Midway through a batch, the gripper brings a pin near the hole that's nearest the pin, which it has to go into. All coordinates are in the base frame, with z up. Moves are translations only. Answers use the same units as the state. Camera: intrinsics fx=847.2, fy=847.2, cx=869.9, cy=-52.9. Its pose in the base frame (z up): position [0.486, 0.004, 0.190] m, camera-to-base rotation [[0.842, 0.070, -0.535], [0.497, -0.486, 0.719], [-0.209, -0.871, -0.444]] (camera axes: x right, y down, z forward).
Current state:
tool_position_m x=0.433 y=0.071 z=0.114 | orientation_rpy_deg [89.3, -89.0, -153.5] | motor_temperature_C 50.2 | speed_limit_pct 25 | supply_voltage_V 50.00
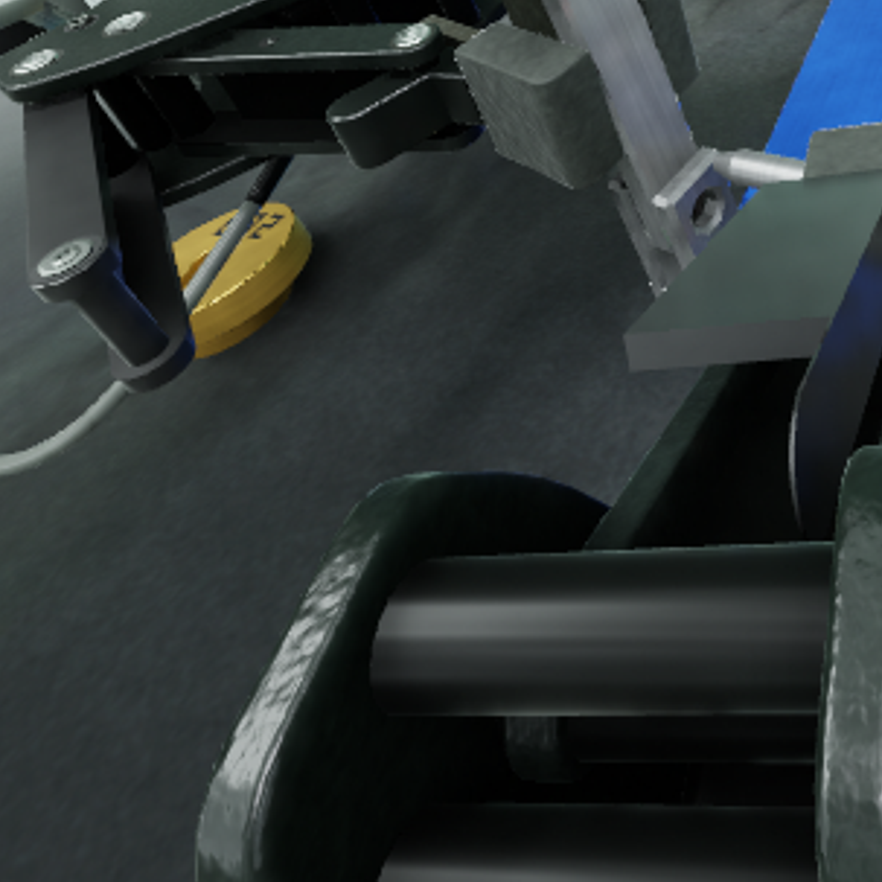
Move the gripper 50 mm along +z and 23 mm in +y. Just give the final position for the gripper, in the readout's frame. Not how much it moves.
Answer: x=0.433 y=0.094 z=0.164
